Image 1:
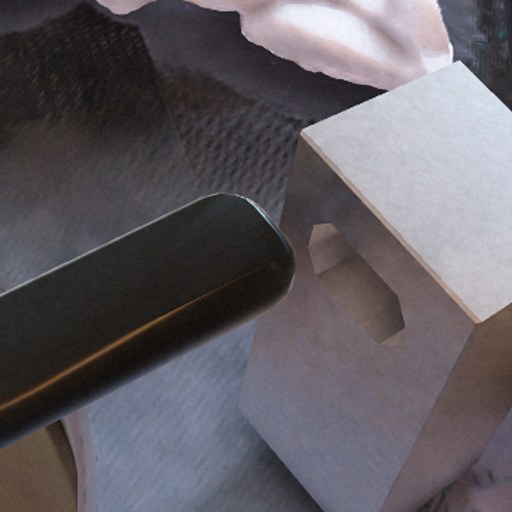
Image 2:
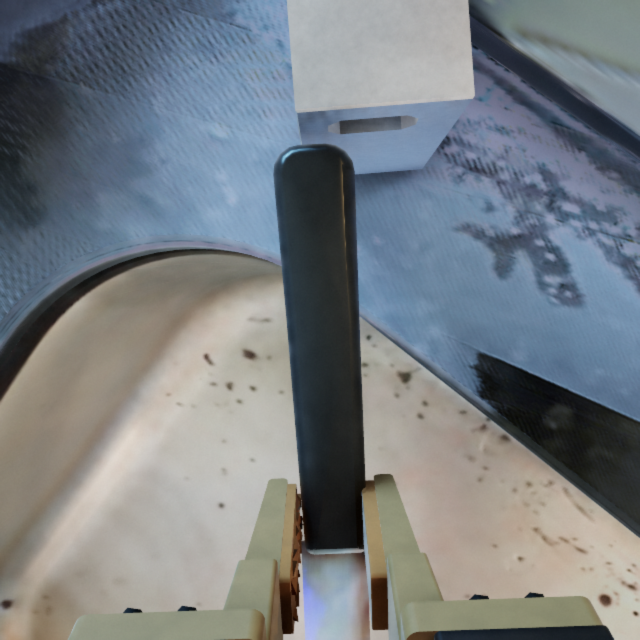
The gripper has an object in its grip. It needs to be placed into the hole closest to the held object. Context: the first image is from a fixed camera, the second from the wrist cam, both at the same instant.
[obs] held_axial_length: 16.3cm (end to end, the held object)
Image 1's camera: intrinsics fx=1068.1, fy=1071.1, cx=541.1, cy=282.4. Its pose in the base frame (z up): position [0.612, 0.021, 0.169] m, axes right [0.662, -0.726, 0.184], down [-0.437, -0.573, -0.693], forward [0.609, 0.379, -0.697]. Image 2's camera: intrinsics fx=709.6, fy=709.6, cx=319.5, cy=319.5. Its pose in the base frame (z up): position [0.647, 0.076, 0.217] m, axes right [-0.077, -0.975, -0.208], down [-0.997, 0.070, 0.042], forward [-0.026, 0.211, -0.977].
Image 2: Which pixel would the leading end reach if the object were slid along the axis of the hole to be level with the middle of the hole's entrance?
[310, 132]

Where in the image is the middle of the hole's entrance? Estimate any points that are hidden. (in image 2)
[372, 125]

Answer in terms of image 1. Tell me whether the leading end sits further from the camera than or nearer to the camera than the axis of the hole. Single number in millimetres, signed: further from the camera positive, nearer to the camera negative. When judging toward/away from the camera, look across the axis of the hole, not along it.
7.5

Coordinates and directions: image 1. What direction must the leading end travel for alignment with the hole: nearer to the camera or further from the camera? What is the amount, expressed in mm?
nearer, 7.5 mm

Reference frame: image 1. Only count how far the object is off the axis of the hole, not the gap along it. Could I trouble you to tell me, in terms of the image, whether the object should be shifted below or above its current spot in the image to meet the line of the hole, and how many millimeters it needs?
Below, 11.4 mm

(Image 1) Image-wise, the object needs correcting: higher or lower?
Lower

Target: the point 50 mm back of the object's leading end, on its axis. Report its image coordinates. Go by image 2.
[325, 372]

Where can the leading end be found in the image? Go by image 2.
[311, 146]

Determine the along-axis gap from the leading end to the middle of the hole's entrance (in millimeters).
3.0 mm

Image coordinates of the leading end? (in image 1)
[274, 233]

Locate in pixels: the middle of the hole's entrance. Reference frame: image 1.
[355, 285]

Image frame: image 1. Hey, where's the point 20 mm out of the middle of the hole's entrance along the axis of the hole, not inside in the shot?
[232, 355]

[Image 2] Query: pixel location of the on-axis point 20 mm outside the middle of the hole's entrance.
[379, 217]

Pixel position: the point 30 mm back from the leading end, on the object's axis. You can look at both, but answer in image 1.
[71, 334]

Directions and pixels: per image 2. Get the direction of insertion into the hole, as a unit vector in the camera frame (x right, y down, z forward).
[-0.08, -1.00, -0.03]

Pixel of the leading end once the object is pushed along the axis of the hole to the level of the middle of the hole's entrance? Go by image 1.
[291, 224]

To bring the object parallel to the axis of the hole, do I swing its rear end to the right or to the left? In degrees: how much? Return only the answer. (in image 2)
right, 1°
